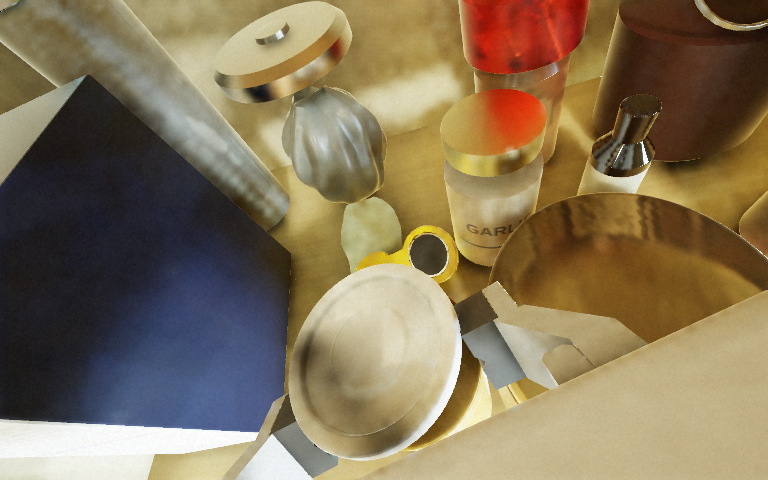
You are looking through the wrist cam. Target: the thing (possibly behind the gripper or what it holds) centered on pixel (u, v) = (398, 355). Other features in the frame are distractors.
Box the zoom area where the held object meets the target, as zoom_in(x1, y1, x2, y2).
zoom_in(270, 120, 630, 480)
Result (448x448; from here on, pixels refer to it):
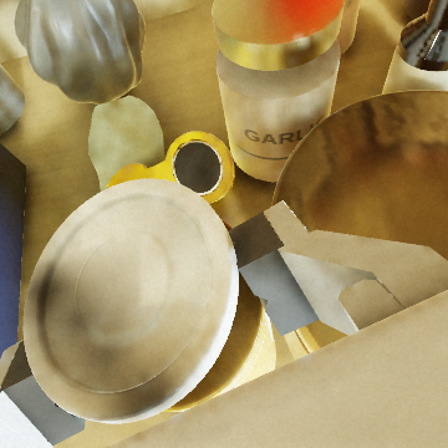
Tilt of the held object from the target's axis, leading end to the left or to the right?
right
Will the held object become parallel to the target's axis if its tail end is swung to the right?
yes
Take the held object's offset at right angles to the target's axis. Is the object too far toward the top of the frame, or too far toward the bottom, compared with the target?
Too far toward the bottom
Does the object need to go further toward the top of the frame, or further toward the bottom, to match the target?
Further toward the top
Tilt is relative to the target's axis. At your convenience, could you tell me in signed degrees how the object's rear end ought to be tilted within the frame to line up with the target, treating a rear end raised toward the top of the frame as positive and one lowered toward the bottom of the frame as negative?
-7°
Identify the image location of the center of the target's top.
(159, 292)
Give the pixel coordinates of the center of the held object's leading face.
(127, 285)
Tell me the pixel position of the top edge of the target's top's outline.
(157, 201)
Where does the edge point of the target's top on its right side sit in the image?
(262, 285)
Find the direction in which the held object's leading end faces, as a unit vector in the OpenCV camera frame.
[0.47, 0.58, 0.67]
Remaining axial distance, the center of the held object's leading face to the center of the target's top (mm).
13.8 mm
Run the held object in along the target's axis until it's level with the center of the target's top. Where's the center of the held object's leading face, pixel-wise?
(145, 299)
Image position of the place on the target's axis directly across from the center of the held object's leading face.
(142, 277)
